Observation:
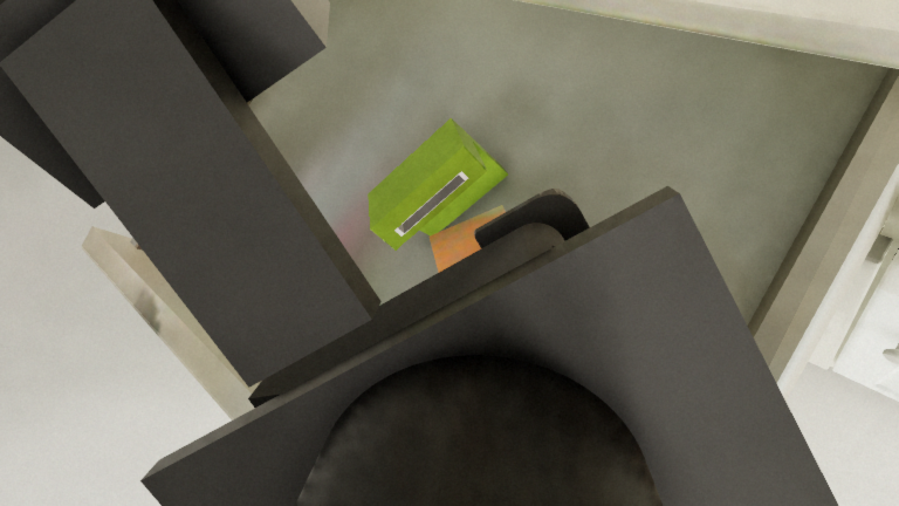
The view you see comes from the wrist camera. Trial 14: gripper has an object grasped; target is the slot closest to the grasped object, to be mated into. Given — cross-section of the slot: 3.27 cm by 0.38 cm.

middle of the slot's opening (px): (430, 204)
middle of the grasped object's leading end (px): (466, 223)
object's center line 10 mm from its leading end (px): (471, 239)
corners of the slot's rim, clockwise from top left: (397, 227), (458, 174), (465, 180), (404, 233)
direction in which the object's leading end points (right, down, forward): [-0.19, -0.66, 0.73]
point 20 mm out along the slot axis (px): (437, 229)
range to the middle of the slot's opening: 22.3 cm
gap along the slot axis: 3.3 mm
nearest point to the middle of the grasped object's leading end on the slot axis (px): (431, 208)
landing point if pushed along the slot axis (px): (465, 219)

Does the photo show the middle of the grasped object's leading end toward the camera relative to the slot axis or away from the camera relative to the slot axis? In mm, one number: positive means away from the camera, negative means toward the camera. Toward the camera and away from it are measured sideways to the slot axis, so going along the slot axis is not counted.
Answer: 11.0

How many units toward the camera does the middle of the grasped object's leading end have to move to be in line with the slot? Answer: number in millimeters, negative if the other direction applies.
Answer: 11.0

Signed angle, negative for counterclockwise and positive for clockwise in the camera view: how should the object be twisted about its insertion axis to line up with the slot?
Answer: -17.5°

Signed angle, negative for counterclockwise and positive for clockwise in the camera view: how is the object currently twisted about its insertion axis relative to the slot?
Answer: 17.5°

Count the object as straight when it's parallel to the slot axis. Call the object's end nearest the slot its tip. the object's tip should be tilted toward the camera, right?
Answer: no

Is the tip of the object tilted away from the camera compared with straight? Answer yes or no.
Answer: no
